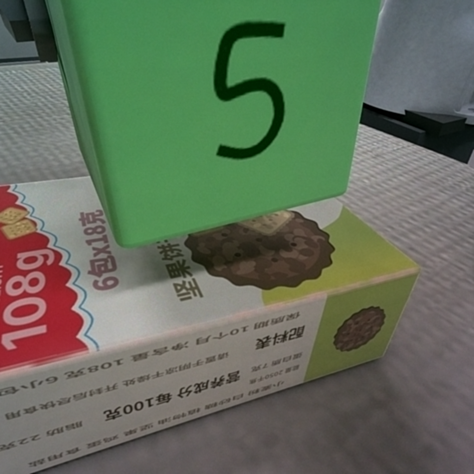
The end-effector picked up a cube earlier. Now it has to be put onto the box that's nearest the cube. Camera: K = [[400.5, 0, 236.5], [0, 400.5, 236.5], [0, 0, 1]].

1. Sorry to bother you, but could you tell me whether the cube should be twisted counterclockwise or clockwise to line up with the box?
Clockwise

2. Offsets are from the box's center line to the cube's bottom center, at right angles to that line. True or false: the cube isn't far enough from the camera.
True

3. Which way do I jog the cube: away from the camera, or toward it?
away

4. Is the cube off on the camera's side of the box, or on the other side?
the camera's side

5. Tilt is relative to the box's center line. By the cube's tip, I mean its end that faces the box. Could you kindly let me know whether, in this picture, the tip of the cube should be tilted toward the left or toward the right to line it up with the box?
The tip should be tilted toward the left.

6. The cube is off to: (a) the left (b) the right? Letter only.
b
